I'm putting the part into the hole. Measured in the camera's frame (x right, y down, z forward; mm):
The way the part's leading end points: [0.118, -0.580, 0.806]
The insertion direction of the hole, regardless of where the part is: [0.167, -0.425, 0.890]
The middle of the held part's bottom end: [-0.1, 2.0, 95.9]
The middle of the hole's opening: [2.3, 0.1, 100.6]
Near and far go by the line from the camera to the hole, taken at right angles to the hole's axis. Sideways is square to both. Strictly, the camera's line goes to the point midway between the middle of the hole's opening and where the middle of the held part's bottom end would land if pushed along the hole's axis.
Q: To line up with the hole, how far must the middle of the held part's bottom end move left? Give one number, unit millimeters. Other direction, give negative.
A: -1.5
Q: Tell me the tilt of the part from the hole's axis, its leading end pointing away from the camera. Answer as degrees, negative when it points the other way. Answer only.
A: -9
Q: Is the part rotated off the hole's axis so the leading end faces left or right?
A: Left
